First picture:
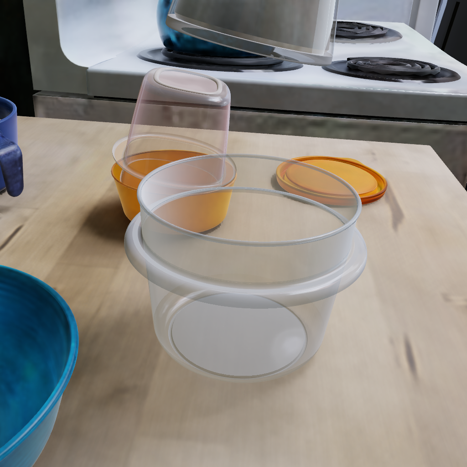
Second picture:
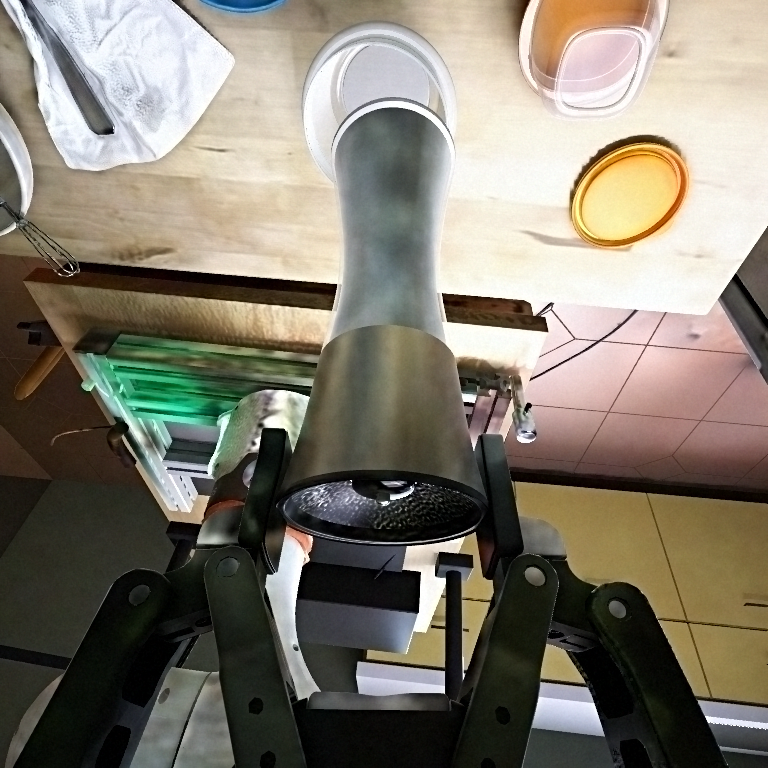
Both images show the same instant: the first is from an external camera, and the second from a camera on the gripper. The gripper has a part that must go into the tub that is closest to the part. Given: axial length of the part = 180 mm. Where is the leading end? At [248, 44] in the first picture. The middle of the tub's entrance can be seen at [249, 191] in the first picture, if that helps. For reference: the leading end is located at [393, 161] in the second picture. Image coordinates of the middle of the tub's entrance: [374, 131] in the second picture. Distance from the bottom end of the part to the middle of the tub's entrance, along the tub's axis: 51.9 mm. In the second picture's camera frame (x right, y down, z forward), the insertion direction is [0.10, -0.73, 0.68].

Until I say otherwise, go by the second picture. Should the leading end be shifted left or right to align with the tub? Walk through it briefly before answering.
Leading end at [393, 161], tub at [374, 131]
Gap along the axis ≈ 51.9 mm
Pushed straight in, it lands at [400, 125]
Its miss has a component of 23.6 px right
Scale that way ≈ 1.74 px/mm
Offset = 23.6 / 1.74 = 13.6 mm
Answer: left

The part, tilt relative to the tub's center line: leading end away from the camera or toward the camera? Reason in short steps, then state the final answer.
If it were straight, the part would be seen about 22° from end-on
It's seen about 31° from end-on
Its rear end leans 31 - 22 = 9° away from the camera, so its leading end points toward the camera
Answer: toward

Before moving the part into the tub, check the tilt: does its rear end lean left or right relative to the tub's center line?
right

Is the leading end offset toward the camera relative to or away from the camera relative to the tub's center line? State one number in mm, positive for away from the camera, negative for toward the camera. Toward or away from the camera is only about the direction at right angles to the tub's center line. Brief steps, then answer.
The second picture: leading end at [393, 161], tub at [374, 131]
The first picture: leading end at [248, 44], tub at [249, 191]
Let g be the gap along the axis, d the offset away from the second picture's camera, and s the offset to the right in the second picture
s ≈ 13.6 mm
In the second picture it looks 9.6 mm out along the axis: 0.34 g + 0.94 d - 0.06 s = 9.6
In the first picture it looks 53.7 mm out along the axis: 0.92 g - 0.09 d + 0.38 s = 53.7
Solving: g = 52.0 mm, d = -7.7 mm
Answer: -7.7
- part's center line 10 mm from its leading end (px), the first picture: [255, 16]
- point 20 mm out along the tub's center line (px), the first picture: [252, 141]
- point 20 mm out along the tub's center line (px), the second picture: [370, 144]
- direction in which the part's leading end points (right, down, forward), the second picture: [0.03, -0.84, 0.55]
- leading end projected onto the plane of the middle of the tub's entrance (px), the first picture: [240, 176]

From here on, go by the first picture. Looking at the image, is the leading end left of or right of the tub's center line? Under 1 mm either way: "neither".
left

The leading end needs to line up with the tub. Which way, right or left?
right
